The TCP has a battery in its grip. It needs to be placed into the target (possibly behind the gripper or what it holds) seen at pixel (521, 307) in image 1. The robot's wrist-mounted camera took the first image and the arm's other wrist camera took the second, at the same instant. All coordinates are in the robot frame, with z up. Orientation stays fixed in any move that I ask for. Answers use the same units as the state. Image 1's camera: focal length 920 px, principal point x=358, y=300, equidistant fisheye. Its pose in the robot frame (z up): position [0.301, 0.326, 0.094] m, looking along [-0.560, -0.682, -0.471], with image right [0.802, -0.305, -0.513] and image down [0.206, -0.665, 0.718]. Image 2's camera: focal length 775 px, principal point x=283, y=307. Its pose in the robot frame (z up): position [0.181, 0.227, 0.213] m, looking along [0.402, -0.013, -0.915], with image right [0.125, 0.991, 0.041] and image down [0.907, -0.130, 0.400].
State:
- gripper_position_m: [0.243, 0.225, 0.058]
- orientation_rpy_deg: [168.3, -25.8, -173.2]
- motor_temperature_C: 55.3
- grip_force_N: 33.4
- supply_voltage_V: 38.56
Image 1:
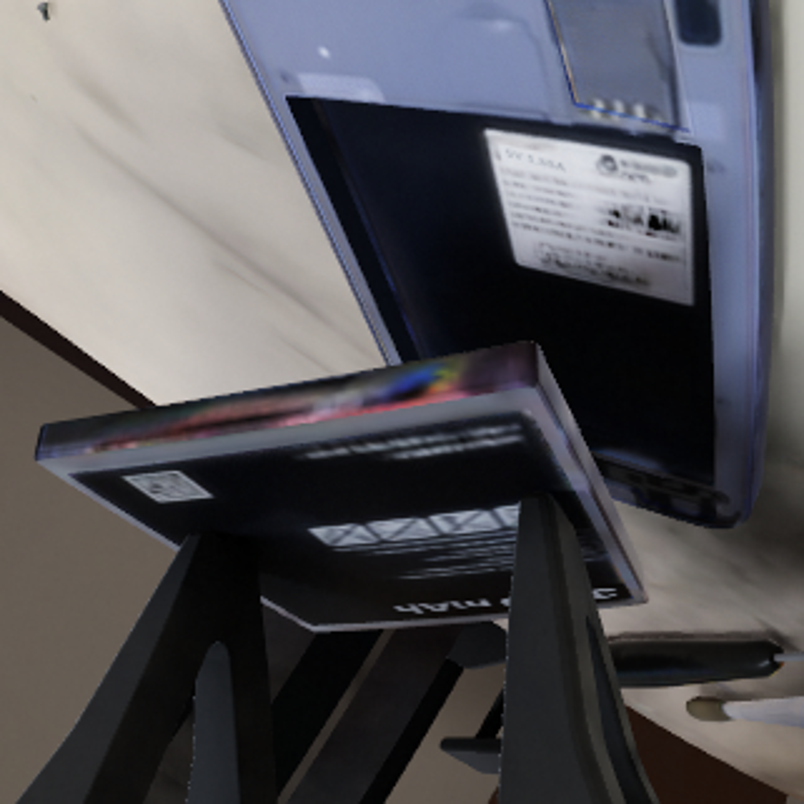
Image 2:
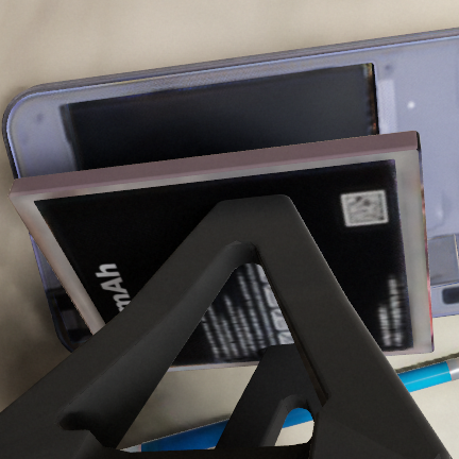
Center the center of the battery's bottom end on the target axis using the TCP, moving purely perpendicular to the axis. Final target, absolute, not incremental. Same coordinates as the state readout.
[0.243, 0.223, 0.058]
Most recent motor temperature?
55.3 C
